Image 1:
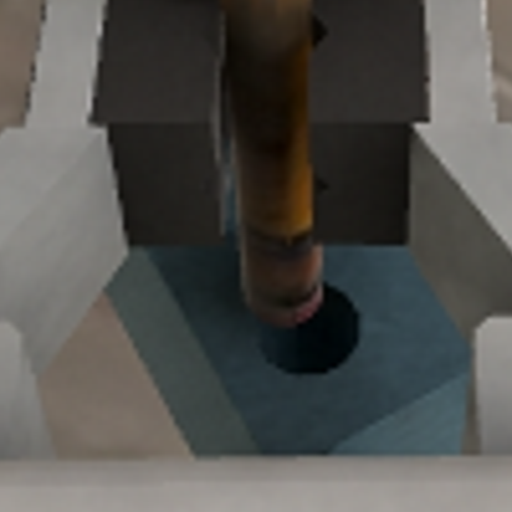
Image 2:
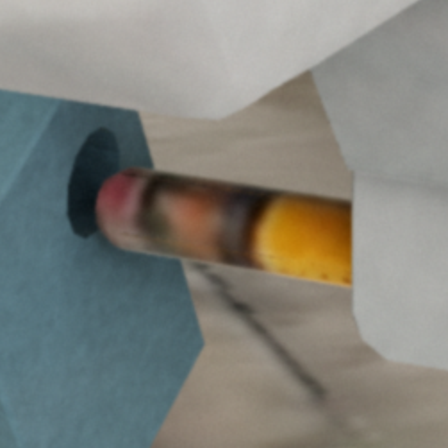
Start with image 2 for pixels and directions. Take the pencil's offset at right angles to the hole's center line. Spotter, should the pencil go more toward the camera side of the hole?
Yes

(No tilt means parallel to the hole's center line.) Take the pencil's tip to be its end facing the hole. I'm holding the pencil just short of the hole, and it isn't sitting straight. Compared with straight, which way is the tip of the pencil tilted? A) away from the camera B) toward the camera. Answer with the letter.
A

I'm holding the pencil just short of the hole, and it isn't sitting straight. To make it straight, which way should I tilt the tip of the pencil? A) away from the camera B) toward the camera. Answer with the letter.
B

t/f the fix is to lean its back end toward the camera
false

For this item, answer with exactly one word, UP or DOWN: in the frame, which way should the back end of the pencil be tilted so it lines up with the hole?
DOWN

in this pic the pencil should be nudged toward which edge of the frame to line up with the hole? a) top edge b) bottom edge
a
